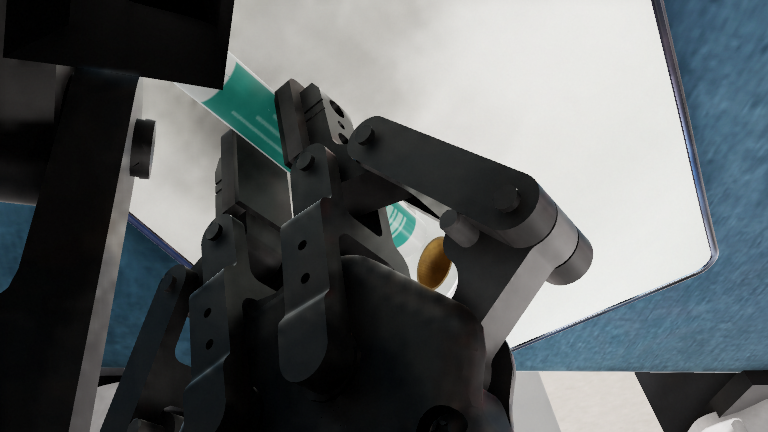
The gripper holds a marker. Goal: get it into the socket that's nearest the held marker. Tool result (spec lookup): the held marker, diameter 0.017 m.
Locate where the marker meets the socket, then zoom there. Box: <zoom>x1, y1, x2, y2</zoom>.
<zoom>310, 180, 470, 340</zoom>
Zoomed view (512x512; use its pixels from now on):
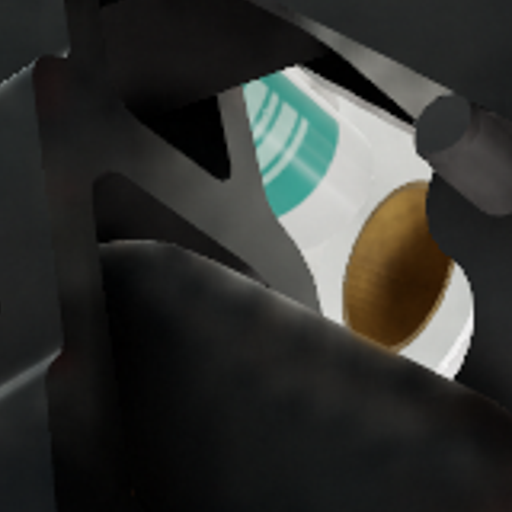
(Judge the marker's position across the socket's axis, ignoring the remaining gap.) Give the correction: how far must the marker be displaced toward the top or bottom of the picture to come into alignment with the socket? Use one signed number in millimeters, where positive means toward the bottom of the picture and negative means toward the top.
+5 mm
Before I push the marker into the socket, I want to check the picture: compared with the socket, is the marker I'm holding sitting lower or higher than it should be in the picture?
higher
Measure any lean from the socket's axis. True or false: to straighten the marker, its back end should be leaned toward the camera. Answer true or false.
false
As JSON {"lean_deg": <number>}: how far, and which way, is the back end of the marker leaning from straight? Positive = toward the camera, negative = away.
{"lean_deg": 11}
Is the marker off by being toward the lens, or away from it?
Away from the lens, 5 mm.
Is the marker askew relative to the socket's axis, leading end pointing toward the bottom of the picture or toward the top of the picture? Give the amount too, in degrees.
Down, 14°
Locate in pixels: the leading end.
[316, 189]
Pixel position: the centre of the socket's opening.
[397, 267]
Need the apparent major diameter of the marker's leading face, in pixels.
145 px
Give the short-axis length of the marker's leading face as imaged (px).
94 px
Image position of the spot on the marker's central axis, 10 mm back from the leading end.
[265, 147]
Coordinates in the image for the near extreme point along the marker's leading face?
[362, 210]
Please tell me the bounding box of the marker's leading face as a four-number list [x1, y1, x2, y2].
[258, 127, 376, 253]
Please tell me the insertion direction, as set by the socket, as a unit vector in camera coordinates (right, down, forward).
[0.82, 0.32, 0.48]
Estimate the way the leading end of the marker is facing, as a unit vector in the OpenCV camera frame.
[0.61, 0.51, 0.61]
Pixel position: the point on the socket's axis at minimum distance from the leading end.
[322, 240]
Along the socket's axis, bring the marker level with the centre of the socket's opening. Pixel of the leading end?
[390, 218]
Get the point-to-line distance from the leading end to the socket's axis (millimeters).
7 mm
